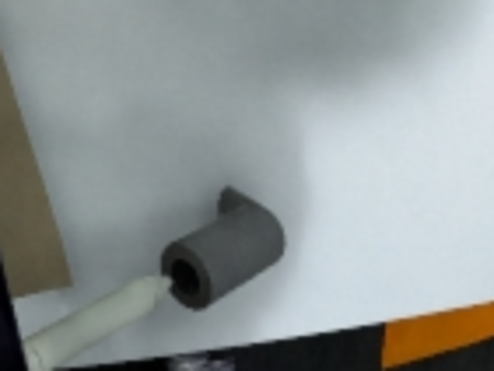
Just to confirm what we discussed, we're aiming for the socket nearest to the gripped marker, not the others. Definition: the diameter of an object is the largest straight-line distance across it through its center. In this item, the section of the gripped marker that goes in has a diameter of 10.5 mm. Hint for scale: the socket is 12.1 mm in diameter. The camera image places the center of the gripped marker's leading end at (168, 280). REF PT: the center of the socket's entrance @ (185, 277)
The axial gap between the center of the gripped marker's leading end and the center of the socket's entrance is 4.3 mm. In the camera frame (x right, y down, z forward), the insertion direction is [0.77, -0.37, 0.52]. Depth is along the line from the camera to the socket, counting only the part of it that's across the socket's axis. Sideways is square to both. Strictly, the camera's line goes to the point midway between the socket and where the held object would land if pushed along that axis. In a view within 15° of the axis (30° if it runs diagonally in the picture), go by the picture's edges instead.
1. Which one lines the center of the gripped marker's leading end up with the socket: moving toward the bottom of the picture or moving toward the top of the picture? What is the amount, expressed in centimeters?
Down, 0.17 cm
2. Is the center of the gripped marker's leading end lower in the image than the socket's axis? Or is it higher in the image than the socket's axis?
Higher
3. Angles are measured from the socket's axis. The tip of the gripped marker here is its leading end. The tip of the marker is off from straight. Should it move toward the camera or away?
toward
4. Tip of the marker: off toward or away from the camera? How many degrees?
Away, 4°
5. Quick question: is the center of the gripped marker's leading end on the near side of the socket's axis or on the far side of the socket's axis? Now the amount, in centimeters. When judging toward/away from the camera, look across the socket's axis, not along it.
Far side, 0.21 cm
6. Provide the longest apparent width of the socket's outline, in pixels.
40 px
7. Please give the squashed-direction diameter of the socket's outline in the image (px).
24 px
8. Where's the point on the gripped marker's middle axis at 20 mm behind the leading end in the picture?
(120, 307)
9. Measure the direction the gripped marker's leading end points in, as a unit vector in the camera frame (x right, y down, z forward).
[0.74, -0.36, 0.57]
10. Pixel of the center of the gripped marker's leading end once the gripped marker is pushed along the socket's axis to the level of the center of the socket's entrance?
(178, 274)
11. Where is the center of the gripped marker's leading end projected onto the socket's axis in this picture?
(175, 283)
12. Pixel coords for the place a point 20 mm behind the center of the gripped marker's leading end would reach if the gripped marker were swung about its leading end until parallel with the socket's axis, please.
(118, 308)
